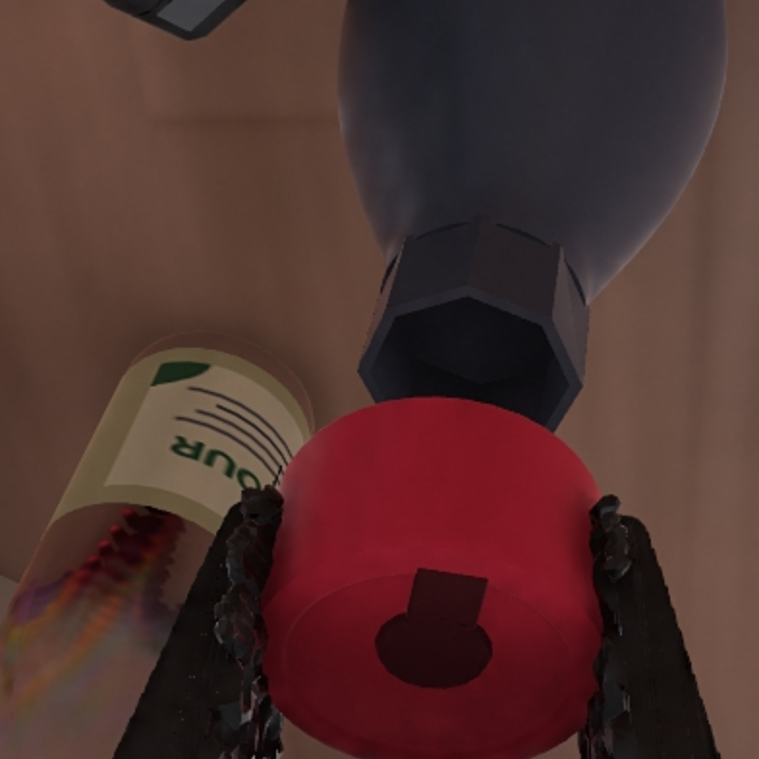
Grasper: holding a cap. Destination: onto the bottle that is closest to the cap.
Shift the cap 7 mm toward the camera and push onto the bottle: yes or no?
No. That move goes the wrong way. Tilt the cap's tail end 5° left, pivoting on its leading end. Shift the cap 7 mm away from the camera. Then push it straight on.

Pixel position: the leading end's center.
(439, 517)

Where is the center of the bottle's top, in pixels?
(468, 379)

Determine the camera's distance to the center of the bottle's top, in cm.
16.3 cm

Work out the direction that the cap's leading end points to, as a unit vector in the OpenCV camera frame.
[0.10, -0.66, 0.75]

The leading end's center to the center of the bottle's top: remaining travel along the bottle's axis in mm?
31 mm

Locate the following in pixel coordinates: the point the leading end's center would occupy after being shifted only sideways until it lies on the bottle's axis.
(431, 567)

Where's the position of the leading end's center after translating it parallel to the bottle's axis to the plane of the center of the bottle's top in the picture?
(476, 330)

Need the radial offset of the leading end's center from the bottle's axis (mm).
7
